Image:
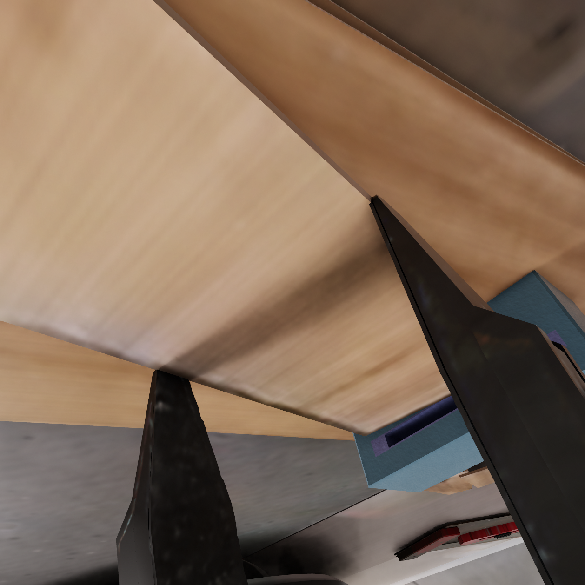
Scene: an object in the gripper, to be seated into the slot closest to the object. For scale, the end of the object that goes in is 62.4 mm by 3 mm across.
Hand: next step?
Swing the object's rear end 5 degrees toward the bottom of the picture and 5 degrees to the far side, pivoting on its leading end. Roll it 3 degrees counterclockwise, as seen from its rear end. Shift the object 2.3 mm to the far side. Then push it straight in.

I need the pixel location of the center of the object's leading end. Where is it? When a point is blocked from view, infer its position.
(440, 395)

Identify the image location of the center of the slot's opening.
(455, 400)

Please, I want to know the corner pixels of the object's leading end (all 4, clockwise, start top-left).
(362, 428), (530, 347), (535, 355), (365, 436)

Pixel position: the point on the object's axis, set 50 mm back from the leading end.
(348, 346)

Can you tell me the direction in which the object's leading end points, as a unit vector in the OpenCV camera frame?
[0.67, 0.40, 0.63]

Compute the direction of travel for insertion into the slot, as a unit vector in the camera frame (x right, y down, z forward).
[0.75, 0.33, 0.57]

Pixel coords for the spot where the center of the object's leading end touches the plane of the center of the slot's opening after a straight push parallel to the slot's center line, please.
(460, 402)
